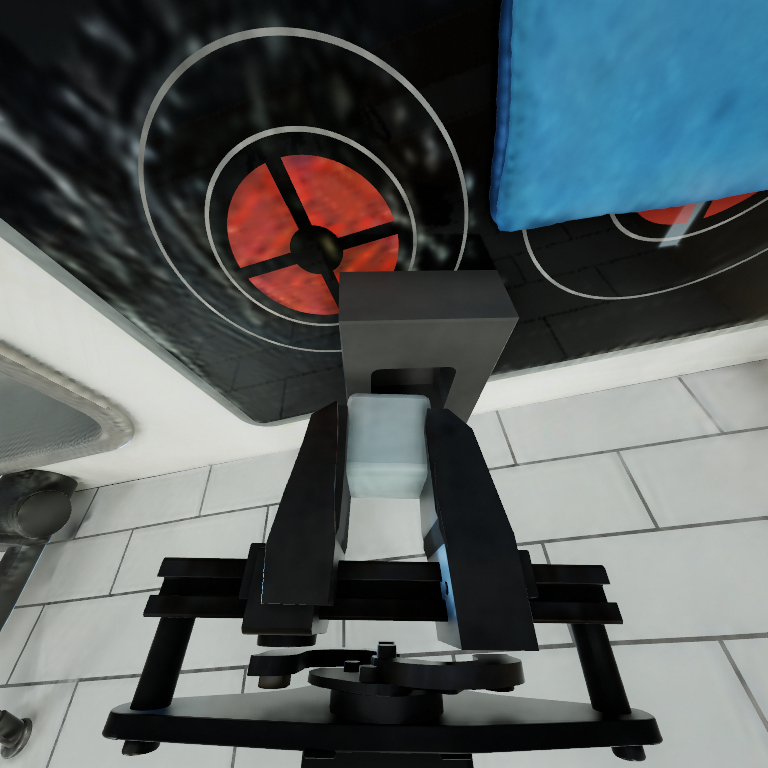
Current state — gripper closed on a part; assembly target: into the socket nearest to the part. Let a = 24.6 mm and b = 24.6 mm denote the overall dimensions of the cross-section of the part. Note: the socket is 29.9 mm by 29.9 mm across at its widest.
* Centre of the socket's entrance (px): [410, 393]
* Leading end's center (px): [387, 412]
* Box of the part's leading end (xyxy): [348, 390, 430, 430]
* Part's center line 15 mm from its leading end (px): [387, 455]
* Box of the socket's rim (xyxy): [370, 366, 458, 415]
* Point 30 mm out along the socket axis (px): [421, 469]
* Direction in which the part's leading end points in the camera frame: [0.01, -0.81, 0.58]
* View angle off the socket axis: 56°
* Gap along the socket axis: 13.6 mm
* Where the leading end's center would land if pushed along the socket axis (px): [384, 379]
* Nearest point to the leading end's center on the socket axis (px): [415, 424]
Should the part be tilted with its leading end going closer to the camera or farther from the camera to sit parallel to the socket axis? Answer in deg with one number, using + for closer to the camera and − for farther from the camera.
0
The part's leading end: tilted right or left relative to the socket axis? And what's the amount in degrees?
5° right
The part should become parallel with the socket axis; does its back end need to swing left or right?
Right
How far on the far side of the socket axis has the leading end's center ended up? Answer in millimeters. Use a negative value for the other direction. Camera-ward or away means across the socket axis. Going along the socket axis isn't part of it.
-10.7
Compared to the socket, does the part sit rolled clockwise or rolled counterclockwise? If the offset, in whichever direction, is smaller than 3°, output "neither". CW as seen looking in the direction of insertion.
neither
